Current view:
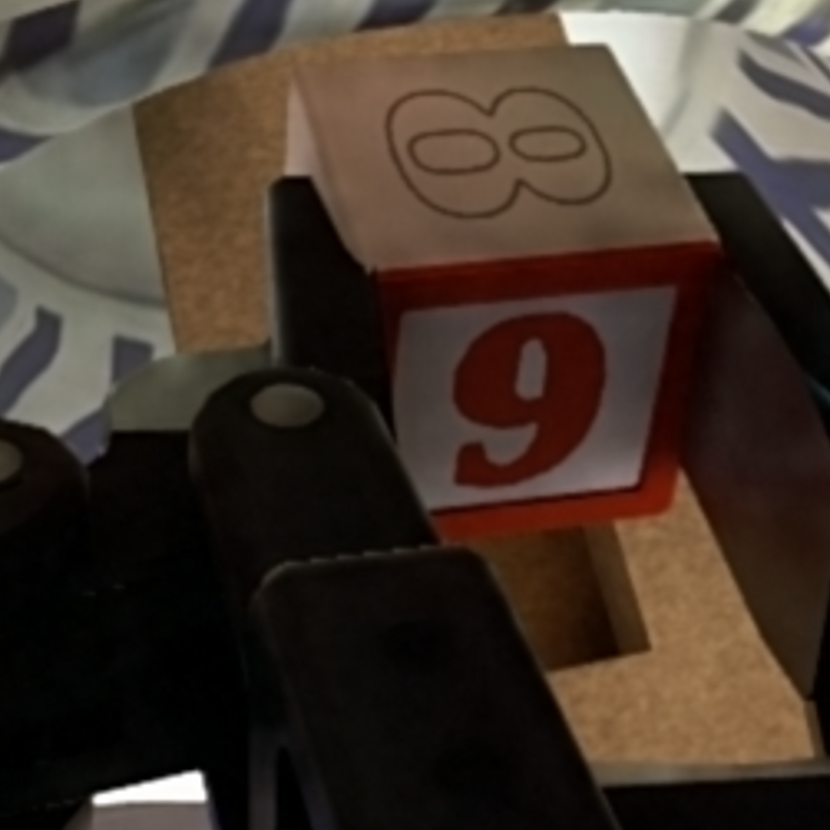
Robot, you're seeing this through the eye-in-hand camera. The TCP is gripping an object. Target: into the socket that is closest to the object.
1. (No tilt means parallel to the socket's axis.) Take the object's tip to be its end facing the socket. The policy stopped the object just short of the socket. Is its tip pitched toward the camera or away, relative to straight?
Its tip is pitched toward the camera.
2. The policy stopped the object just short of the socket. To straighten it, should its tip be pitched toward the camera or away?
Its tip should be pitched away from the camera.
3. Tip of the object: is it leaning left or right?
Left.
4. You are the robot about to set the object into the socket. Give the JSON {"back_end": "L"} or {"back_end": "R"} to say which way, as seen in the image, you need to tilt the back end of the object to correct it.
{"back_end": "L"}
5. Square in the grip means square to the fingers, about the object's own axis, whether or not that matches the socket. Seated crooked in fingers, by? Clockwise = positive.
-8°
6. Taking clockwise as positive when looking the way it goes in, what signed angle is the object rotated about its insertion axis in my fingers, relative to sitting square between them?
-8°
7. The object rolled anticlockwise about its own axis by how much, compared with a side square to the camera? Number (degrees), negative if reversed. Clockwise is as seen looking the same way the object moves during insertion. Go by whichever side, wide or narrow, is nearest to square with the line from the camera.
20
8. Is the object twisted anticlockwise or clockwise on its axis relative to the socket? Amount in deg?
0°
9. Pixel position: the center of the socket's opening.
x=462, y=535
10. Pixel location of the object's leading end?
x=463, y=411
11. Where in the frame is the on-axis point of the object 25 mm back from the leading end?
x=491, y=187
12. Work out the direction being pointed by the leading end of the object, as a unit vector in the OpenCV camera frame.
[-0.04, 0.81, 0.58]
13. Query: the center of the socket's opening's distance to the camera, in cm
20.2 cm
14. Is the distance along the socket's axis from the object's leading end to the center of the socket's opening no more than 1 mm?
No
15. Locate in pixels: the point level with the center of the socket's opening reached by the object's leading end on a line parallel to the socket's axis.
x=460, y=533
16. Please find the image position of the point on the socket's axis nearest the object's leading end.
x=466, y=413
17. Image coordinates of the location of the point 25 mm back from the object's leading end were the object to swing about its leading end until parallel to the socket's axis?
x=467, y=262
